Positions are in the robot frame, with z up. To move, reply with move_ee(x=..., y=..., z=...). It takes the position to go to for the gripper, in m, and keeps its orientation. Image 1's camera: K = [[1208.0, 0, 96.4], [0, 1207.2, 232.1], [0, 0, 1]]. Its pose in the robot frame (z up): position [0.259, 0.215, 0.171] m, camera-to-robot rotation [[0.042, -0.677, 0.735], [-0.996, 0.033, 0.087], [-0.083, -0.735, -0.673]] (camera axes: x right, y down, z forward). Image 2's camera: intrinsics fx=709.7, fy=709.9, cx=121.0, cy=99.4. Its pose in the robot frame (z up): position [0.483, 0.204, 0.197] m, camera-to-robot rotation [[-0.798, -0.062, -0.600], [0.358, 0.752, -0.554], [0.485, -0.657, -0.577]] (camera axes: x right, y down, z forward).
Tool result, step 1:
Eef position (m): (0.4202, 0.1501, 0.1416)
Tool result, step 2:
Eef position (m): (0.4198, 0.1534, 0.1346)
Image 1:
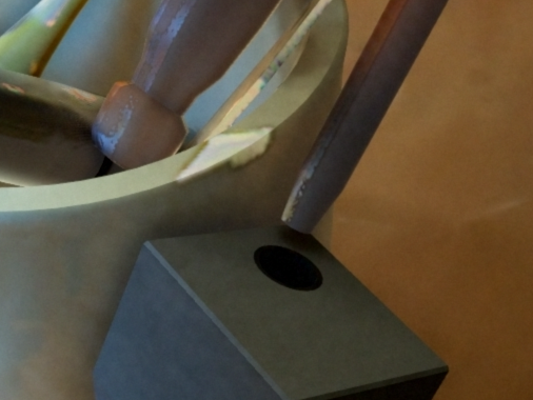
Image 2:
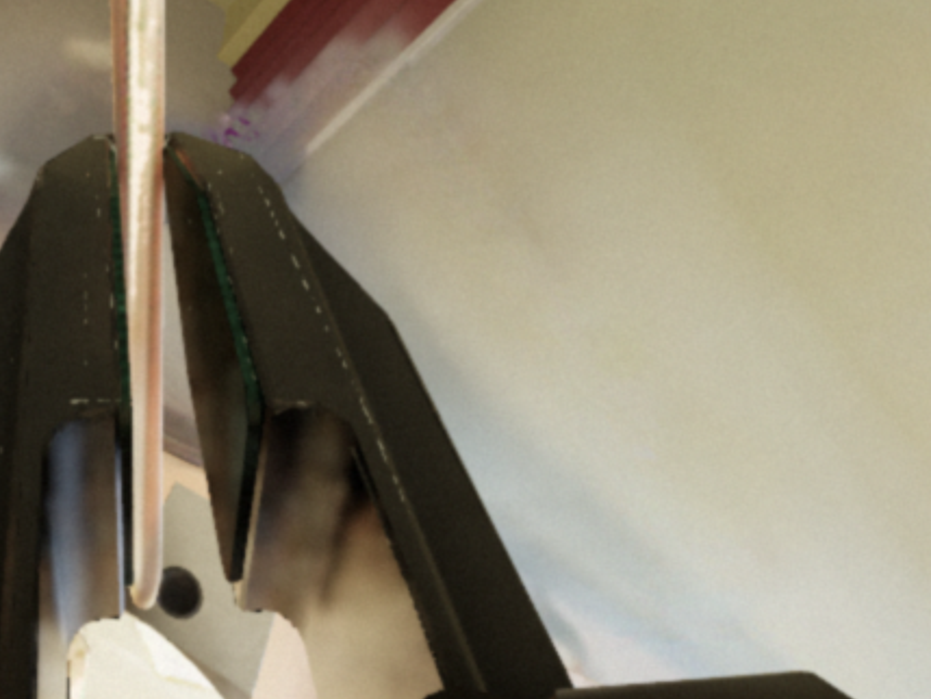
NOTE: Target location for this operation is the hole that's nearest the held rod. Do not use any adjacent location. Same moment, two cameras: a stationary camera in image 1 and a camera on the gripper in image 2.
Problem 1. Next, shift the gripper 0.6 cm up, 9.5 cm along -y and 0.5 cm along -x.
move_ee(x=0.4148, y=0.0584, z=0.1406)

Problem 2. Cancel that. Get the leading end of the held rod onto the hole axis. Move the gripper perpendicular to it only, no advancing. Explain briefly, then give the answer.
Now at (0.4198, 0.1534, 0.1346)
Move by (-0.0080, 0.0009, 0.0018)
x: 0.4198 - 0.0080 = 0.4118
y: 0.1534 + 0.0009 = 0.1543
z: 0.1346 + 0.0018 = 0.1364
Answer: move_ee(x=0.4118, y=0.1543, z=0.1364)
